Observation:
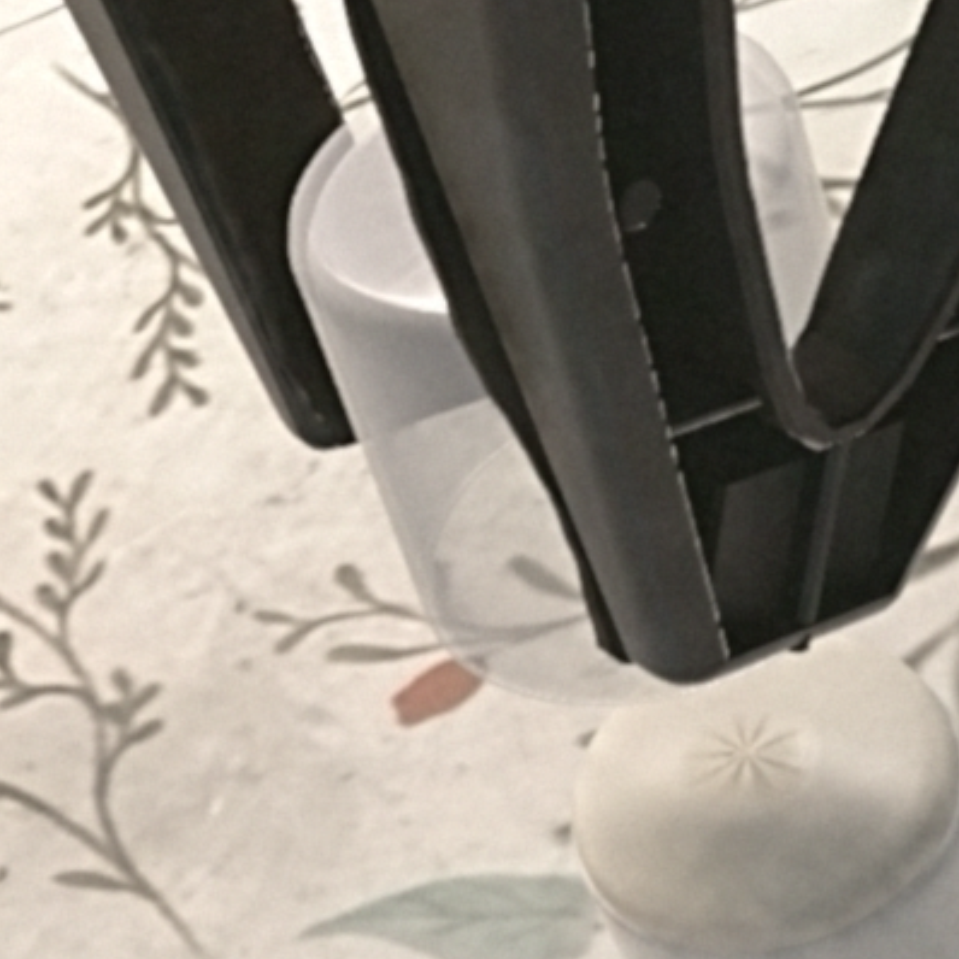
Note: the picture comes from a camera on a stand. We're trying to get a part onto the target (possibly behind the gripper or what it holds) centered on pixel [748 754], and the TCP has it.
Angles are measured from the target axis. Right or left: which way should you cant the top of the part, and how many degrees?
Left, 3 degrees
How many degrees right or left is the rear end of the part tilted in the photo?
3° right.
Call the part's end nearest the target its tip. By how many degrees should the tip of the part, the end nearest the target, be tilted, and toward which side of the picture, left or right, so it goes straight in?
3° to the right
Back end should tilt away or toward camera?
toward
